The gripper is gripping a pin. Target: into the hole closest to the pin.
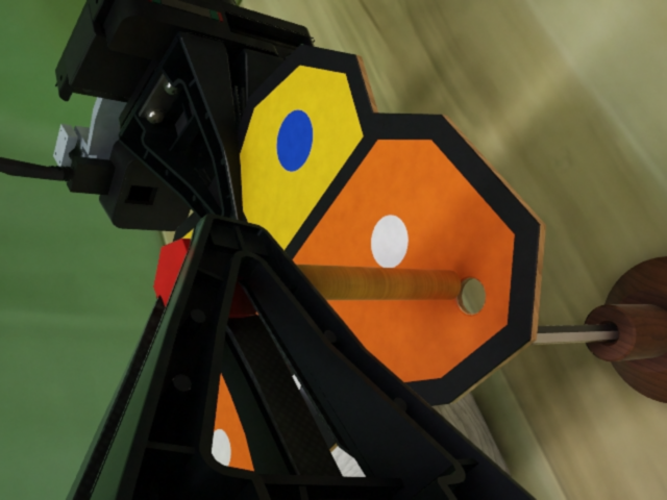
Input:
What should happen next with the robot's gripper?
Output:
Move the pin 3 mm down in the image and 4 mm toward the camera. Then guide it straight in.
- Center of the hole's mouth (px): [469, 296]
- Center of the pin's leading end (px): [452, 285]
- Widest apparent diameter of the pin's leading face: 30 px
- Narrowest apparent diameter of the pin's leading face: 23 px
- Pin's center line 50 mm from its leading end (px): [303, 282]
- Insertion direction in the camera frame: [0.77, 0.04, 0.63]
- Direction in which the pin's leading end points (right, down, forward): [0.77, 0.04, 0.64]
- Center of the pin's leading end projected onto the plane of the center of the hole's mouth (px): [458, 285]
